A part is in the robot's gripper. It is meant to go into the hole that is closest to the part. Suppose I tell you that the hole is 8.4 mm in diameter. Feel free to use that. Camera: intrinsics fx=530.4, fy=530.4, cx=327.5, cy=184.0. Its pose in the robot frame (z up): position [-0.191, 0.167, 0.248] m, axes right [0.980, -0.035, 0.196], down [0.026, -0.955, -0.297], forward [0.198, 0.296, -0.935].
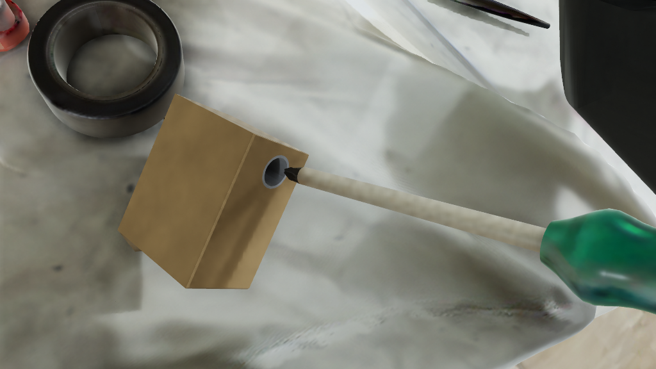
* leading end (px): (285, 170)
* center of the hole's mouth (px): (275, 172)
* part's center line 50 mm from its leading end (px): (446, 215)
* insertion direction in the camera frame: [-0.73, -0.39, 0.56]
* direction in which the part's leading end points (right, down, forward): [-0.74, -0.21, 0.65]
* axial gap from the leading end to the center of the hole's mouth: 2.0 mm
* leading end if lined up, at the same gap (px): (281, 174)
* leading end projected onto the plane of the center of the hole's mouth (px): (280, 168)
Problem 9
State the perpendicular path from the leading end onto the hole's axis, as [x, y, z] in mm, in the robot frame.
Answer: [-1.3, -1.2, 0.2]
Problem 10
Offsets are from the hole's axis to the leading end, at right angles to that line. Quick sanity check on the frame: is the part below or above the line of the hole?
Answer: Above
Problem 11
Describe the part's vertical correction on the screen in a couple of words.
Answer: Move it down
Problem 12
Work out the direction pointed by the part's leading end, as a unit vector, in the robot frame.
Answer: [-0.60, 0.41, -0.69]
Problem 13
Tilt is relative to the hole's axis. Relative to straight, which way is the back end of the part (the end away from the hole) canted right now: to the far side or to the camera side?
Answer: Camera side
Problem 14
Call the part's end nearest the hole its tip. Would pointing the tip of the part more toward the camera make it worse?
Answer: No
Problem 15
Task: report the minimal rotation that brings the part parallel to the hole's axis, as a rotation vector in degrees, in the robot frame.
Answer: [9, 5, -5]
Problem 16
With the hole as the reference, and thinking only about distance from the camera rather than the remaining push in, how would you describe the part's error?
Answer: Further from the camera than the target
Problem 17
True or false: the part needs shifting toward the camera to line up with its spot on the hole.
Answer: True
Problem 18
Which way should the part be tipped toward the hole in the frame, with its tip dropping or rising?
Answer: rising
